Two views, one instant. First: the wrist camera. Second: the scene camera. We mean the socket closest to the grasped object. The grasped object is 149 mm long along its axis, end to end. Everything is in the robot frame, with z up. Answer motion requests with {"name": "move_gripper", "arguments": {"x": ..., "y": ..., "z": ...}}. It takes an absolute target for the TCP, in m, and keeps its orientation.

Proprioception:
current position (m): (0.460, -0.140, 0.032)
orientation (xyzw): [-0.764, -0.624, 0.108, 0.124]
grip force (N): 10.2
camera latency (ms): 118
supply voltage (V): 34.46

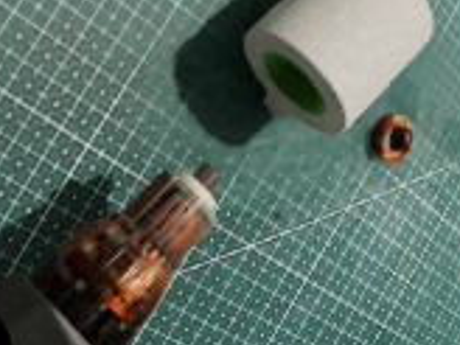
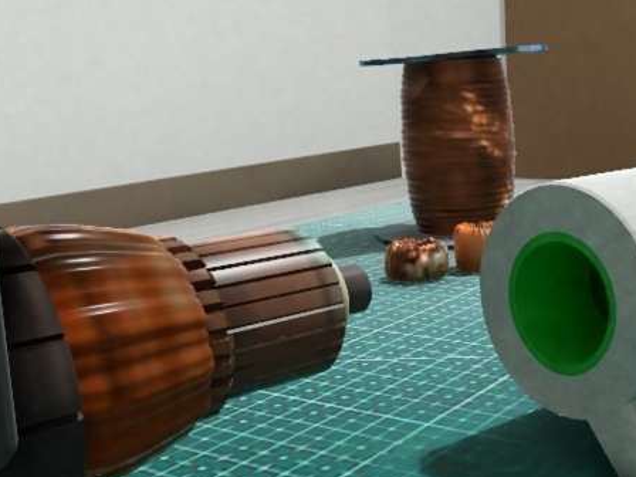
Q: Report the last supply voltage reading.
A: 34.46 V

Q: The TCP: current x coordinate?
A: 0.460
